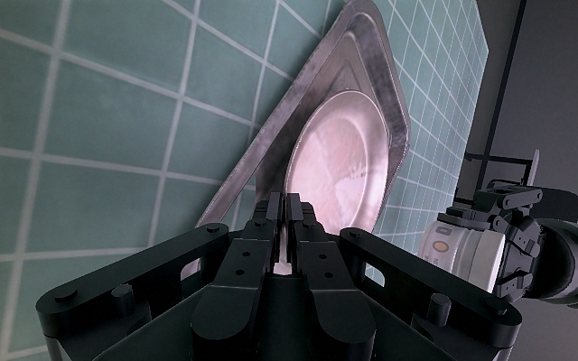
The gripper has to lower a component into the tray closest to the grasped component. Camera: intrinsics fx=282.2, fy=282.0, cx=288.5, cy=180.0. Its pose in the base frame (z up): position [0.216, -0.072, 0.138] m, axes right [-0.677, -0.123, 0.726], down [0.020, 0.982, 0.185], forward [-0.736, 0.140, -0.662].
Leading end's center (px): (333, 185)
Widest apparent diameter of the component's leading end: 144 px
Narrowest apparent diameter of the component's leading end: 78 px
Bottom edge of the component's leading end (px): (317, 254)
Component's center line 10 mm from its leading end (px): (345, 187)
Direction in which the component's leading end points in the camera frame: [-0.74, -0.18, 0.65]
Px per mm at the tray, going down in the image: 1.2
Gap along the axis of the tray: 3.8 mm
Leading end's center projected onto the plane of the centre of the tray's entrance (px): (329, 184)
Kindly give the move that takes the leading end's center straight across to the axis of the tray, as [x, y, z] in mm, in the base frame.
[-13.3, 2.2, 0.0]
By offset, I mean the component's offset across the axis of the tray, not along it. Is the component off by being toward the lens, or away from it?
Toward the lens, 13.5 mm.
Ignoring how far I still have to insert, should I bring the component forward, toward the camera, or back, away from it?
I should bring it back.
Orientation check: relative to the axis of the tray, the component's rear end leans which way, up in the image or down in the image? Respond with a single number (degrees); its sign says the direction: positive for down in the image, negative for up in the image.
-1
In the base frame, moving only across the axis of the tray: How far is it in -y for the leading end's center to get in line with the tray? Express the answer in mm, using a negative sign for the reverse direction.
-2.2
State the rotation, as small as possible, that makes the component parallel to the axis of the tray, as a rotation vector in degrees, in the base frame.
[-1, 1, 0]
